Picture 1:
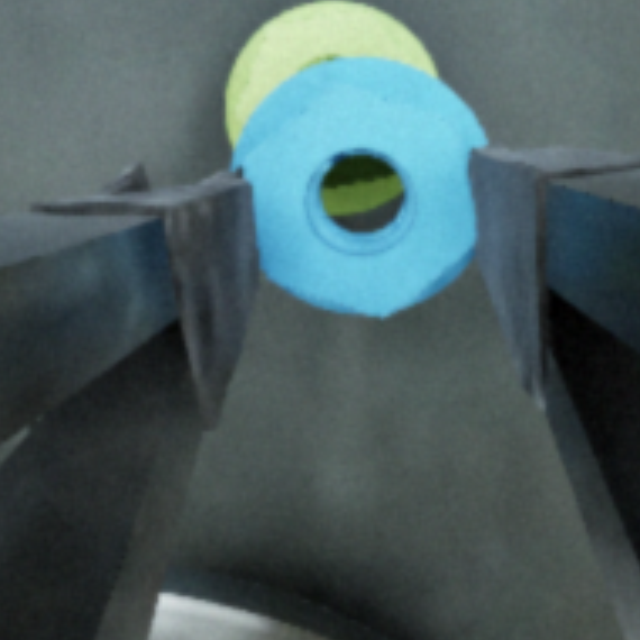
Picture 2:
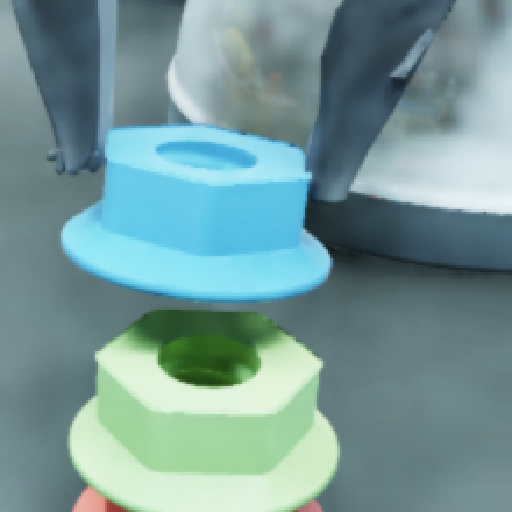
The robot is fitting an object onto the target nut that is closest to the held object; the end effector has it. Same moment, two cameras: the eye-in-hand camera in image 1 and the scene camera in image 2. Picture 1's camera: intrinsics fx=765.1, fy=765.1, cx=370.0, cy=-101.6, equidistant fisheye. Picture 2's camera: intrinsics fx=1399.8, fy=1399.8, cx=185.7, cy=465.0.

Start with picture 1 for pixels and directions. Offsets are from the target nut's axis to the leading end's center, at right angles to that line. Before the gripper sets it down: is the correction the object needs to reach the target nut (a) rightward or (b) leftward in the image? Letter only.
b

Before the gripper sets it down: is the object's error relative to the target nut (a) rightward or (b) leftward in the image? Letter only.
a

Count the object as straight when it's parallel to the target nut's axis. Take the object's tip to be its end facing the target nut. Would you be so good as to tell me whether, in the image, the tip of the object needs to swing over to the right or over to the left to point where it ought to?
It needs to swing 2° over to the left.

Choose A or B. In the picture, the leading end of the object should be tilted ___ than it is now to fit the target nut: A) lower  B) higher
A

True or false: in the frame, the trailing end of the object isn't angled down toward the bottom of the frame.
False

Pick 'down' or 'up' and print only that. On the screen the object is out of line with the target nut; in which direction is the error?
down
